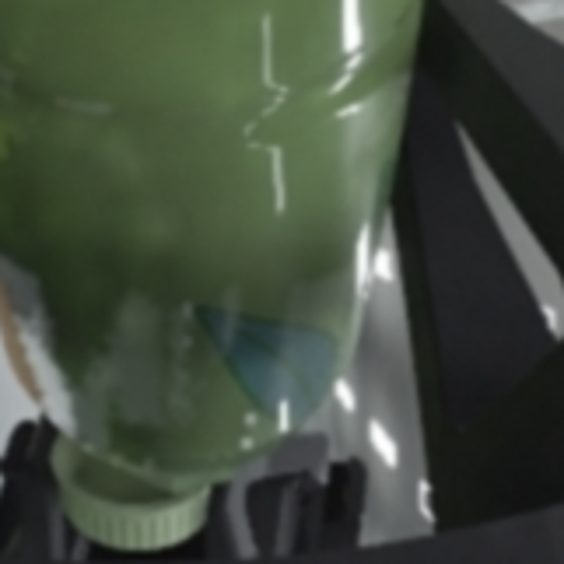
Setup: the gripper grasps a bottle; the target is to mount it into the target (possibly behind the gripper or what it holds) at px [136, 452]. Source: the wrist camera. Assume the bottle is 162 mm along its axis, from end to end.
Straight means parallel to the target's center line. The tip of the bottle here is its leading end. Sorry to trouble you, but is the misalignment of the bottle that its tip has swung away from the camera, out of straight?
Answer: Yes
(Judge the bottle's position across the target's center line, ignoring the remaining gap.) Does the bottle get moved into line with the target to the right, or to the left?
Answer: left
